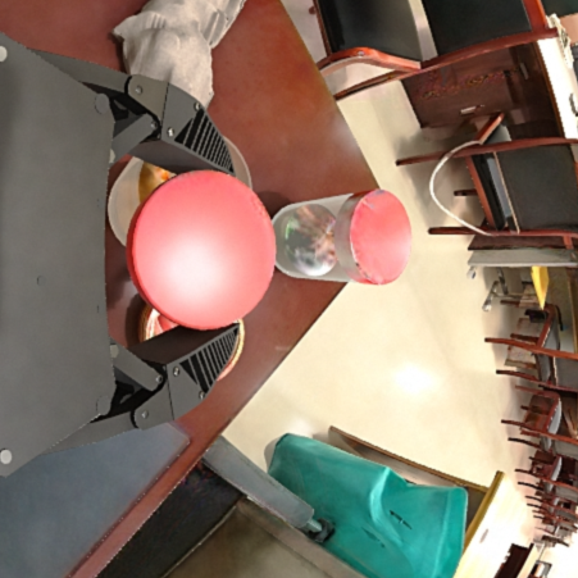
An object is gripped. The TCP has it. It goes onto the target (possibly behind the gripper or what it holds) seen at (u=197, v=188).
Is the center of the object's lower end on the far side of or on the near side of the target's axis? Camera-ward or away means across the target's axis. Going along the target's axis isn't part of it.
Near side
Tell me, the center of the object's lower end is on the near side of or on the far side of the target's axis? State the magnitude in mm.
7.9 mm to the near side
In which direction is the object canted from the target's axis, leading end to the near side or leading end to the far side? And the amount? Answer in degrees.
0°
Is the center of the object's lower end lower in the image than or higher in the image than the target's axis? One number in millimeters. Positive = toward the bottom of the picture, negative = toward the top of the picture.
29.4
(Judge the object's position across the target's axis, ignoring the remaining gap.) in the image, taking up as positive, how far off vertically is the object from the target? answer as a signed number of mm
-29.4 mm
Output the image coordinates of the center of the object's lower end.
(198,249)
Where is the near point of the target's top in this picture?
(135,200)
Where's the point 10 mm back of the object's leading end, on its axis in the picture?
(205,249)
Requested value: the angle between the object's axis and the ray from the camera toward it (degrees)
20
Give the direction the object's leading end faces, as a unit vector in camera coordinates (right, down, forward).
[-0.72, 0.03, 0.69]
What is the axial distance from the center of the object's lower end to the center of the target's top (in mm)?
4.6
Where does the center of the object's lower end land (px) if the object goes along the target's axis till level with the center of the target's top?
(195,249)
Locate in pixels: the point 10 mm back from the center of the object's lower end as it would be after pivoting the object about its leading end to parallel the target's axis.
(205,249)
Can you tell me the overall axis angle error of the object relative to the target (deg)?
0
